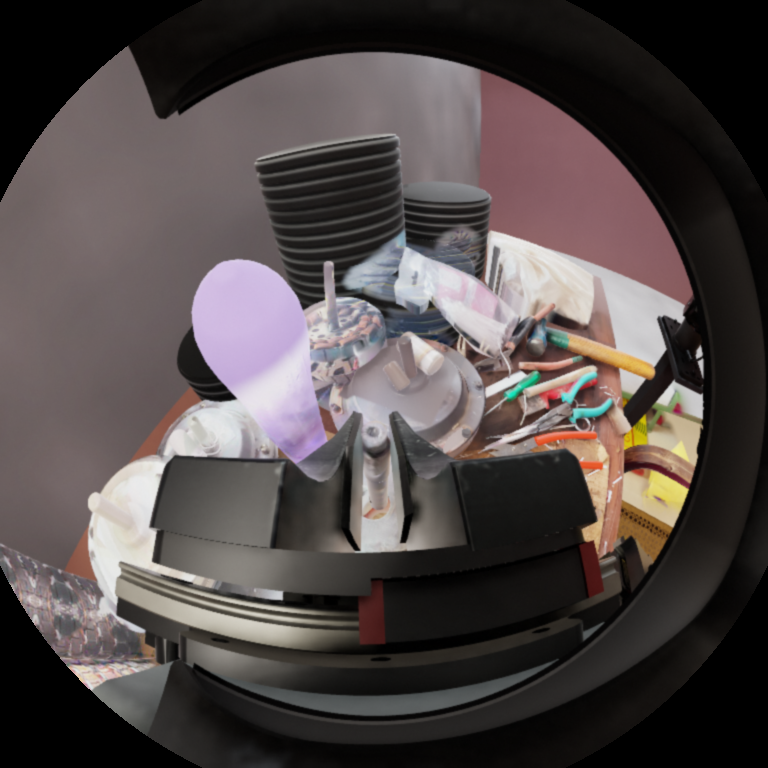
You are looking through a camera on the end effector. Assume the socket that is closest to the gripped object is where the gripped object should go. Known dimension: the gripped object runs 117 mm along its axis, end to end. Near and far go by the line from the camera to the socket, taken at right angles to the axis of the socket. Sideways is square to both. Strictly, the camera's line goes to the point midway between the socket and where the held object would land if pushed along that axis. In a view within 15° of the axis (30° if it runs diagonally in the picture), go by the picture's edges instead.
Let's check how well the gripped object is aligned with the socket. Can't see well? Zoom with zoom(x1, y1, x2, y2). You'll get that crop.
zoom(330, 450, 430, 550)
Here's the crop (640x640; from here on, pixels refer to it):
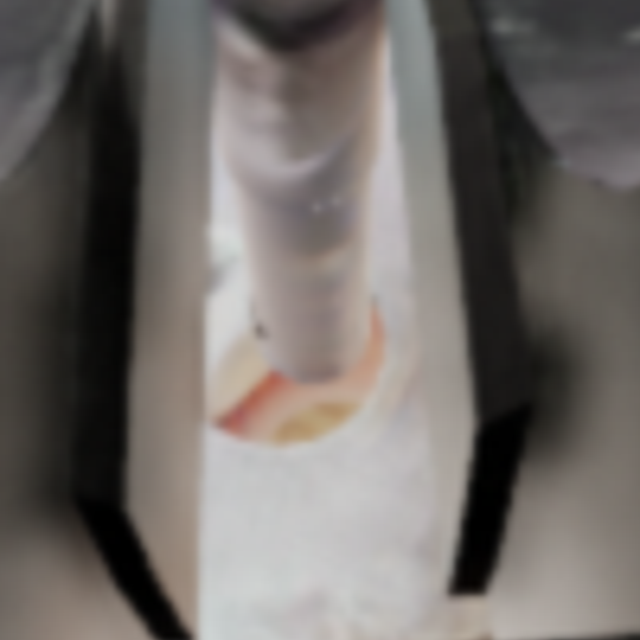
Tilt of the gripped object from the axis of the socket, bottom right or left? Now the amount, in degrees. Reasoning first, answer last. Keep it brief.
Bottom at (313, 333)
50 mm back along its center line: (304, 201)
If it were straight, that would be at (265, 201)
The difference has a component of 35.7 px right
At about 9.77 px/mm, that's 35.7 / 9.77 = 3.7 mm
Its tail end leans asin(3.7 / 50) = 4° that way, so its bottom points left
=> left, 4°
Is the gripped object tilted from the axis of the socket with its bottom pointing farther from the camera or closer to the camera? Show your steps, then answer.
If it were straight, the gripped object would be seen about 17° from end-on
It's seen about 16° from end-on
Its tail end leans 17 - 16 = 1° closer to the camera, so its bottom points farther from the camera
=> farther
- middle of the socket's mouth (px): (279, 344)
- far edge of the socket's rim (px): (243, 252)
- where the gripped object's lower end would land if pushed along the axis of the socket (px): (315, 340)
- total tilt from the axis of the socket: 5°
